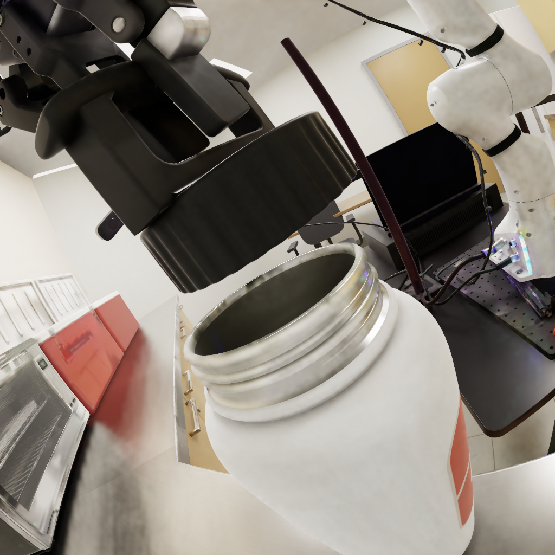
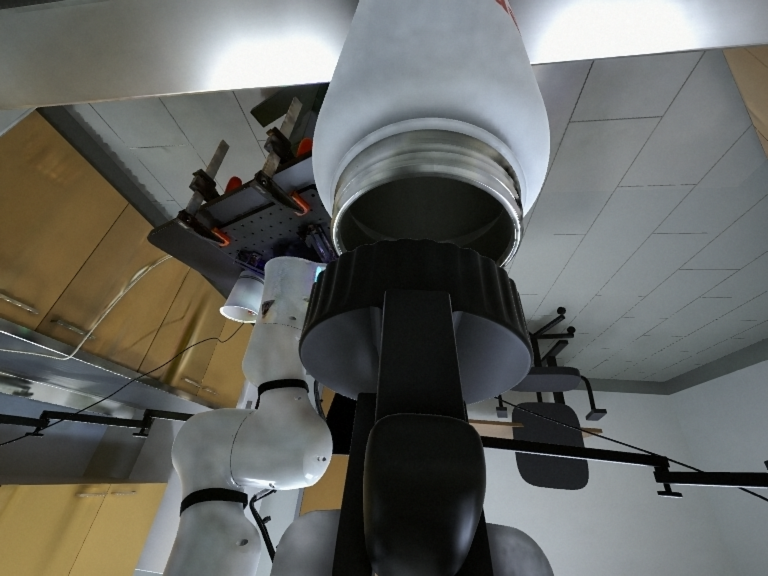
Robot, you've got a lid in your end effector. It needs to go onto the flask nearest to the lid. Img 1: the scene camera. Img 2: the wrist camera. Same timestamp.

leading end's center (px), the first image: (265,225)
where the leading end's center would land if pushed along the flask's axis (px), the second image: (413,270)
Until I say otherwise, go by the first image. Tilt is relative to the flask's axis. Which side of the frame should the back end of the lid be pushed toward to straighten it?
Right
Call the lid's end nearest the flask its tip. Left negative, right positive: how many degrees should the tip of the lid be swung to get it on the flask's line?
-5°
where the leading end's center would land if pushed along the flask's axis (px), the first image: (291,270)
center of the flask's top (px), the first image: (267,292)
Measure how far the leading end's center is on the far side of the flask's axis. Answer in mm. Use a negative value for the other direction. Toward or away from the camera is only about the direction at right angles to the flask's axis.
+9.3
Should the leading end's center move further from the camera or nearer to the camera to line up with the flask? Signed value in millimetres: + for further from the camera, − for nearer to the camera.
-9.3
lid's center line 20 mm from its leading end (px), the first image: (229,175)
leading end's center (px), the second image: (411,311)
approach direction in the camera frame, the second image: [0.09, -0.85, 0.52]
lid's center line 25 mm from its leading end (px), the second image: (409,380)
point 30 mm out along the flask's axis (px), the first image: (216,206)
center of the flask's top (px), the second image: (422,248)
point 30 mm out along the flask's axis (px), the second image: (420,329)
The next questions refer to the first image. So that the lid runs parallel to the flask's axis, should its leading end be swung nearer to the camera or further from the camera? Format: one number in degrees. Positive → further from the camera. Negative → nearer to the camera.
-6
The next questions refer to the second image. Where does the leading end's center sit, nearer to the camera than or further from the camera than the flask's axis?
further
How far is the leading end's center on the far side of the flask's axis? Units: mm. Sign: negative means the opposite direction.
+13.4
